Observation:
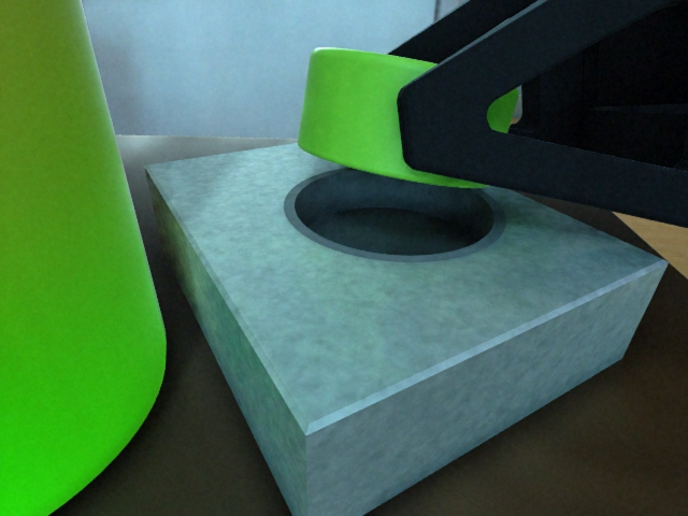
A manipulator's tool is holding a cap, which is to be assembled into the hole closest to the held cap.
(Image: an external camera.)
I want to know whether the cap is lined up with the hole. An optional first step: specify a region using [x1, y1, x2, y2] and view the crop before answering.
[220, 10, 620, 410]
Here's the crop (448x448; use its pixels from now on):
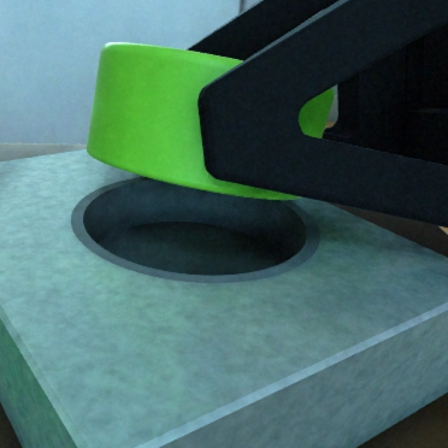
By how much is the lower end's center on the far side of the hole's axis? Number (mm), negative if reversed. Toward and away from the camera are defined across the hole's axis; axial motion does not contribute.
4.0
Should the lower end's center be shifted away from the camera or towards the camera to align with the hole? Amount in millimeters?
towards, 4.0 mm
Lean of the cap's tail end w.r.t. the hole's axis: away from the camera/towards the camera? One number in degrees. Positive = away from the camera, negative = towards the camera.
13
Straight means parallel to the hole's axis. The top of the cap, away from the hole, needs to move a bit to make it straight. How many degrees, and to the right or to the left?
7° to the left
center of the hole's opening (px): (193, 217)
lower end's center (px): (193, 172)
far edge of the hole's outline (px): (196, 179)
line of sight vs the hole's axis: 65 degrees
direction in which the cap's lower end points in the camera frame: [-0.18, 0.92, 0.34]
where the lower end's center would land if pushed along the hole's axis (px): (190, 210)
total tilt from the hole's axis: 15 degrees
